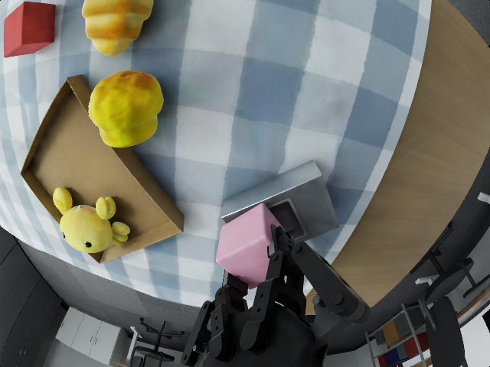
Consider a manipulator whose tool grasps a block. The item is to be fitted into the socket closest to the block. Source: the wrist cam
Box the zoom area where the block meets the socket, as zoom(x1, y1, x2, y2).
zoom(190, 160, 350, 320)
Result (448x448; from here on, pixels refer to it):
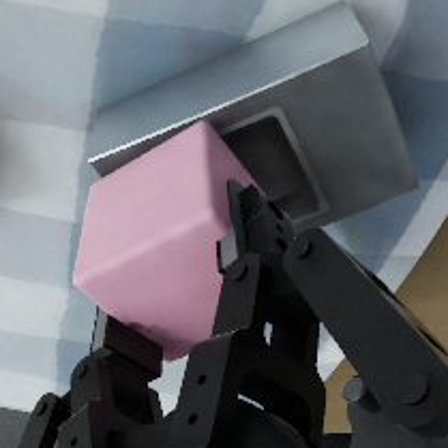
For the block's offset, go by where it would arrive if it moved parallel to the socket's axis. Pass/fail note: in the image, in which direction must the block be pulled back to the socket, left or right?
Right
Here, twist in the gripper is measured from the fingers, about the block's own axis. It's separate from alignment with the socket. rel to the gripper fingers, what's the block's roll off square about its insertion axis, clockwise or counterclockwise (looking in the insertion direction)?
clockwise
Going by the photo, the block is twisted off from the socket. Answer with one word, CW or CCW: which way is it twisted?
CCW
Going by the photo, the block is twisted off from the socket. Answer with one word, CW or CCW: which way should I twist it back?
CW
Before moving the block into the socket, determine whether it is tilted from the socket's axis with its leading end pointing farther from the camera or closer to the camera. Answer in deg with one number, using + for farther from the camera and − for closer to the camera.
+6
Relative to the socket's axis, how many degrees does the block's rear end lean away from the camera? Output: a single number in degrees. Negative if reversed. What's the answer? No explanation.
-6
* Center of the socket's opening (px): (235, 190)
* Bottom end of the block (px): (185, 197)
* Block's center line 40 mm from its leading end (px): (187, 278)
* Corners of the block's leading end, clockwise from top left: (89, 184), (204, 115), (278, 208), (168, 265)
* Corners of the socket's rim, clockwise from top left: (139, 168), (274, 113), (323, 208), (202, 252)
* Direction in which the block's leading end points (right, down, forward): [0.03, -0.42, 0.90]
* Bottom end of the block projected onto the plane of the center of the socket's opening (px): (185, 190)
